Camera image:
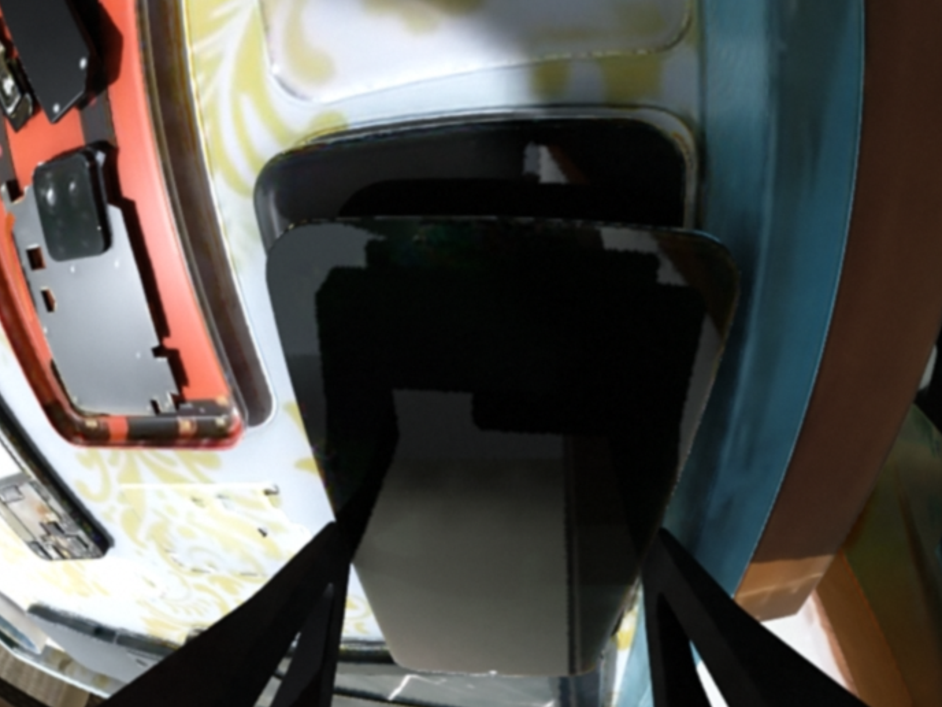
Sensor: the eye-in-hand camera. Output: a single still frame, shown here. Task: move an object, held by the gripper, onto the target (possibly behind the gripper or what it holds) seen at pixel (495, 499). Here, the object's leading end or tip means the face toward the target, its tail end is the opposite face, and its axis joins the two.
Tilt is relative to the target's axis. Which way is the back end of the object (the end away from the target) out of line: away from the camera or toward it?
Away from the camera
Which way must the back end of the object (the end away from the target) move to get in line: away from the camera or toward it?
Toward it
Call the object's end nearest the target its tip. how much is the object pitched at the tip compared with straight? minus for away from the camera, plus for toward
+3°
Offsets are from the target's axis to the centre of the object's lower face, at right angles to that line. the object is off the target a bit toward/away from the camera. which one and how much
away, 11.7 mm
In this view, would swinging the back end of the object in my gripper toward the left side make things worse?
Yes
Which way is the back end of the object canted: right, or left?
It's canted left.
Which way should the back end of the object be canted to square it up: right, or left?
It should be canted right.
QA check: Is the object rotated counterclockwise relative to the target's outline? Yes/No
No
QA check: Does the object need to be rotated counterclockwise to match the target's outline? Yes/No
Yes
